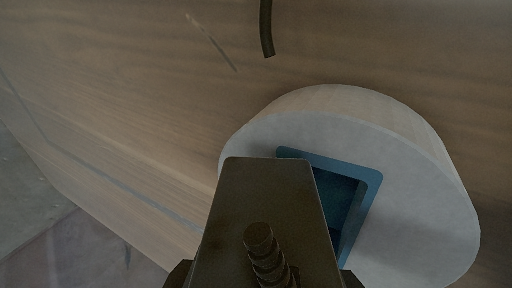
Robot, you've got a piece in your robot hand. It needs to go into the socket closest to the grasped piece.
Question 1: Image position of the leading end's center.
(264, 207)
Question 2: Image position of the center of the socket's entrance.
(311, 220)
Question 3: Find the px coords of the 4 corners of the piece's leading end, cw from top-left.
(224, 153), (309, 156), (291, 244), (234, 242)
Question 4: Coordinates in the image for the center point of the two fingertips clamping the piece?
(264, 282)
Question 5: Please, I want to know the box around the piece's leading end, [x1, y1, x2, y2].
[224, 153, 309, 244]
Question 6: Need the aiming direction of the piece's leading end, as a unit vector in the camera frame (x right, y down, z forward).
[0.05, -0.57, 0.82]
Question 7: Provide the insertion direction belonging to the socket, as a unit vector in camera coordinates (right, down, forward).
[0.46, -0.49, 0.74]
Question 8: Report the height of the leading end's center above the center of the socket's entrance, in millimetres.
9 mm
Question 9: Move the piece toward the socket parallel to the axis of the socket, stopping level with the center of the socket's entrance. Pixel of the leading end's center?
(273, 193)
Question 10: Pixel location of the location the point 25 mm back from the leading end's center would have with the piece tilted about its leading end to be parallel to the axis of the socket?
(231, 264)
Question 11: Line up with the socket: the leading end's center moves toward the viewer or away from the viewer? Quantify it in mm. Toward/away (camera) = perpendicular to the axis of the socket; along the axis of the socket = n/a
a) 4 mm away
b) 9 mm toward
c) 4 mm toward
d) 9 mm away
a
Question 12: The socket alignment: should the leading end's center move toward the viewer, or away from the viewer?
away
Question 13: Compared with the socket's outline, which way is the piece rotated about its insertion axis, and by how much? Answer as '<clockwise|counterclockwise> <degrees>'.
clockwise 2
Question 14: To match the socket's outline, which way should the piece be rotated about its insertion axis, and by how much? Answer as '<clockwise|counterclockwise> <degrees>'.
counterclockwise 2
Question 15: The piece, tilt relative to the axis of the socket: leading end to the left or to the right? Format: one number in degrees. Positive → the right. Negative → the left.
-24
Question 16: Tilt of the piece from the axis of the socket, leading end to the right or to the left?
left
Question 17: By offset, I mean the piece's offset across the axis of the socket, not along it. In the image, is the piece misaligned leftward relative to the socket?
Yes
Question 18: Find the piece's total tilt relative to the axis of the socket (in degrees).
25°
